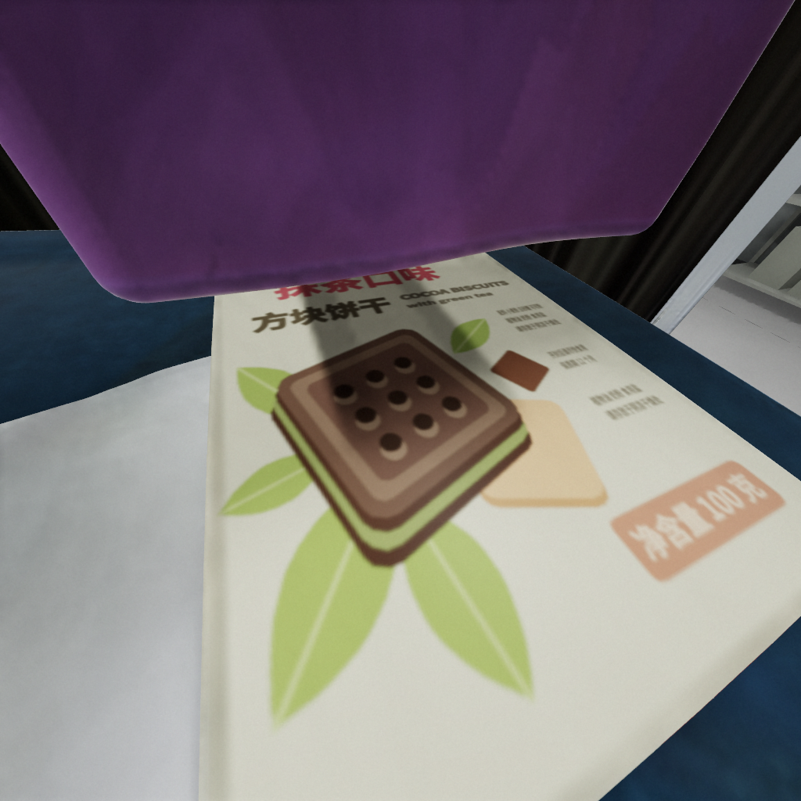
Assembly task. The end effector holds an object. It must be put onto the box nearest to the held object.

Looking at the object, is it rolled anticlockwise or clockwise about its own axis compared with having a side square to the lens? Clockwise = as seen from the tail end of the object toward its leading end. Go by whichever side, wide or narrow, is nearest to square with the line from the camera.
Anticlockwise

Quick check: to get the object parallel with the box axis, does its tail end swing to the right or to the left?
Right

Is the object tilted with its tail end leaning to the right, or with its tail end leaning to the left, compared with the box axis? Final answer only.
Left

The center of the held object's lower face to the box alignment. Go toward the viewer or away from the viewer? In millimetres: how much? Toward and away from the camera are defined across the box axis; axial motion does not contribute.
Toward, 2.0 mm

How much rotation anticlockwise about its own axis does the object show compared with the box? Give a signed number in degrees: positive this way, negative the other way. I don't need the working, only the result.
0

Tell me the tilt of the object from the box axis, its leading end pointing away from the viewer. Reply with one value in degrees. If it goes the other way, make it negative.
0

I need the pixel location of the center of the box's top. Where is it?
(420, 330)

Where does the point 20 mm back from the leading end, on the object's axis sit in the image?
(366, 22)

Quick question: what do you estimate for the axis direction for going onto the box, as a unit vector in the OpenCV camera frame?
[-0.07, 0.68, 0.73]

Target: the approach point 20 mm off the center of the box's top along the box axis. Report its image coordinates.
(431, 251)

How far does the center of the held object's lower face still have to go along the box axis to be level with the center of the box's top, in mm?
29.6 mm

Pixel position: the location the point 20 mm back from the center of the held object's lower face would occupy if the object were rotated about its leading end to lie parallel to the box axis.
(369, 23)

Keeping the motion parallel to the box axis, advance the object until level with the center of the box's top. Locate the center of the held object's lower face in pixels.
(370, 322)

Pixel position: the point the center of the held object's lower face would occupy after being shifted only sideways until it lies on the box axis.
(439, 198)
